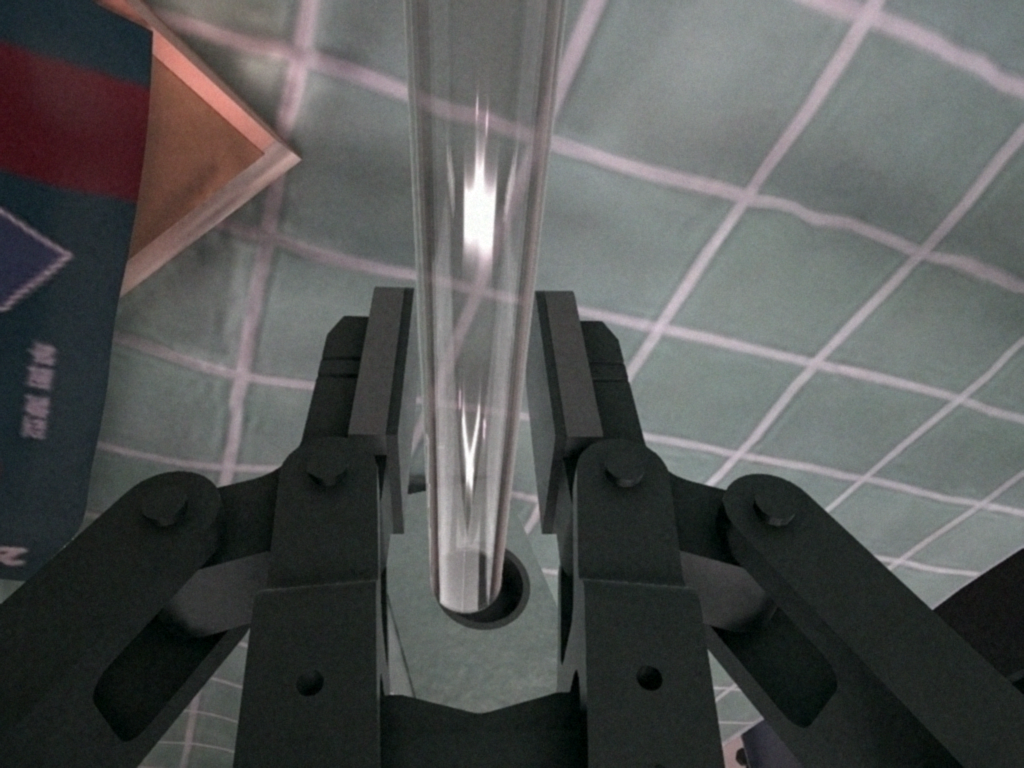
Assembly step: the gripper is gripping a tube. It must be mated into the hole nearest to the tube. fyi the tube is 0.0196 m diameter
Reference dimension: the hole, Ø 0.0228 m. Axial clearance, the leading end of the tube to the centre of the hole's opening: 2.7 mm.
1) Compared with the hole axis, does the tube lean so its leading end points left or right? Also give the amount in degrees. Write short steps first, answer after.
Leading end at (465, 580)
50 mm back along its center line: (469, 478)
If it were straight, that would be at (490, 466)
The difference has a component of 17.9 px left
At about 4.52 px/mm, that's 17.9 / 4.52 = 4.0 mm
Its back end leans asin(4.0 / 50) = 5° that way, so its leading end points right
Answer: Right, 5 degrees
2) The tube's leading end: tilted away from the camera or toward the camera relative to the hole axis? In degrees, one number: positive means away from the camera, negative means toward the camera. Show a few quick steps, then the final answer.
Leading end at (465, 580)
50 mm back along its center line: (469, 478)
If it were straight, that would be at (490, 466)
The difference has a component of 15.7 px toward the camera
At about 3.6 px/mm, that's 15.7 / 3.6 = 4.4 mm
Its back end leans asin(4.4 / 50) = 5° that way, so its leading end points away from the camera
Answer: 5
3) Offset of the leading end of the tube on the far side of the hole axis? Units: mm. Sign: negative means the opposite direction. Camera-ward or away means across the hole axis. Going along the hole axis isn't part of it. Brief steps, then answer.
Leading end at (465, 580), hole at (482, 583)
Gap along the axis ≈ 2.7 mm
Pushed straight in, it lands at (464, 584)
Its miss has a component of 5.3 px toward the camera
Scale that way ≈ 3.29 px/mm
Offset = 5.3 / 3.29 = 1.6 mm
Answer: -1.6
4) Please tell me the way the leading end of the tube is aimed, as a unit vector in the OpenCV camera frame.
[-0.06, 0.64, 0.76]
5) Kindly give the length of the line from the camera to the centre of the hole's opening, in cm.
21.3 cm
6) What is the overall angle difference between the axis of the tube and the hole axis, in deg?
7 degrees
